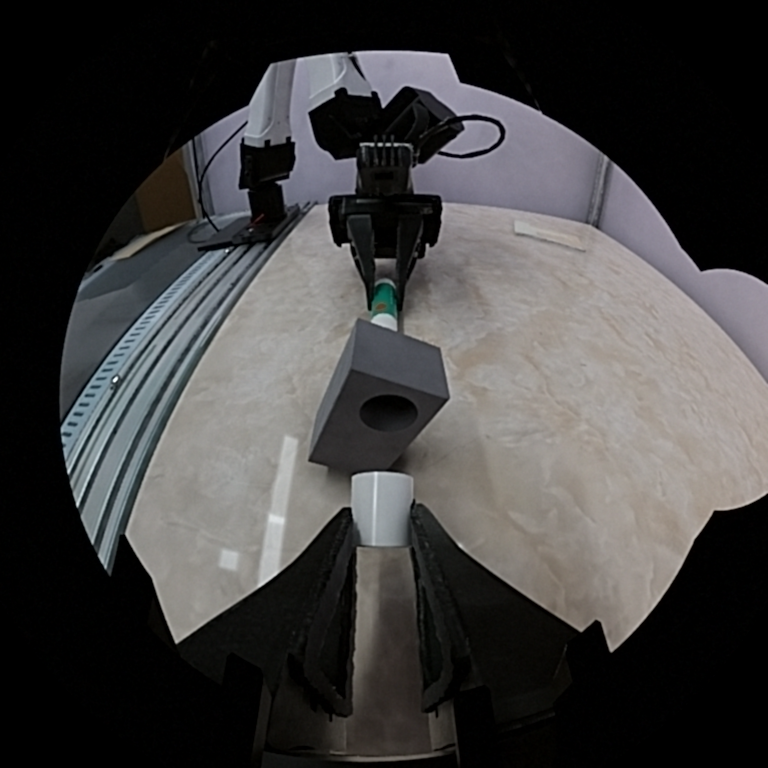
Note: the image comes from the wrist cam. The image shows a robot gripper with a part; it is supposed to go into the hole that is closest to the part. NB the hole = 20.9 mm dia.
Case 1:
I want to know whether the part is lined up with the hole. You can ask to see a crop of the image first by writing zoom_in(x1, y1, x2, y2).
zoom_in(250, 340, 500, 590)
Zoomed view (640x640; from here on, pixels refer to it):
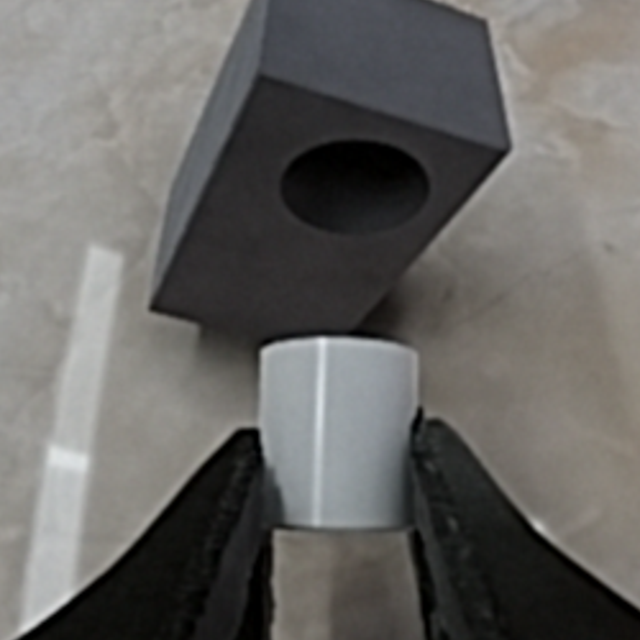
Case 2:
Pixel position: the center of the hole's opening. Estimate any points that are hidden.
(354, 190)
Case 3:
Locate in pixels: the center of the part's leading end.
(339, 356)
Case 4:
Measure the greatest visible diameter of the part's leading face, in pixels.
155 px
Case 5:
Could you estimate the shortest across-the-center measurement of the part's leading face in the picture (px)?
33 px
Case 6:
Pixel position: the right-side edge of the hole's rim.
(430, 191)
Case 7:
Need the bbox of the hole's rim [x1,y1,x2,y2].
[279, 139, 429, 234]
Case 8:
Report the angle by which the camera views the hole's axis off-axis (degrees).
51°
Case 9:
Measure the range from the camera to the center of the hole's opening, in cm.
10.8 cm
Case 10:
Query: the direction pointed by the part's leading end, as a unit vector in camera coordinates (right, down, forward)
[0.02, -0.86, 0.50]
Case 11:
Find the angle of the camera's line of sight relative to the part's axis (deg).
78°
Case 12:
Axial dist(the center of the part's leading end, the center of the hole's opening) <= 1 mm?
No
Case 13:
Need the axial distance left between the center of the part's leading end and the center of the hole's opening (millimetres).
23.5 mm
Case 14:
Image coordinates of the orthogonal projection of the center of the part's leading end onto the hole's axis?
(354, 341)
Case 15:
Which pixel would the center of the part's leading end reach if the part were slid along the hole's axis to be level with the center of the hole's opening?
(341, 209)
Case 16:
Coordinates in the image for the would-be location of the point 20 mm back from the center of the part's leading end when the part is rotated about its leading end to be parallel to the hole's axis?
(337, 508)
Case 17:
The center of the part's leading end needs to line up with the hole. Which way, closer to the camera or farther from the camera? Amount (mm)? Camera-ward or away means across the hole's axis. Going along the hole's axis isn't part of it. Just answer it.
Closer, 4.1 mm
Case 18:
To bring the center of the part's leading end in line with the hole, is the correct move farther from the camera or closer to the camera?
Closer
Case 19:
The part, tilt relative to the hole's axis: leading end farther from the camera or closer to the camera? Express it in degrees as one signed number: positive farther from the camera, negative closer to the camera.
-15
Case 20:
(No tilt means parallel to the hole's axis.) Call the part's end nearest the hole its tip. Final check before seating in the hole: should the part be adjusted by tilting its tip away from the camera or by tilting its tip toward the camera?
It should be adjusted by tilting its tip 15° away from the camera.
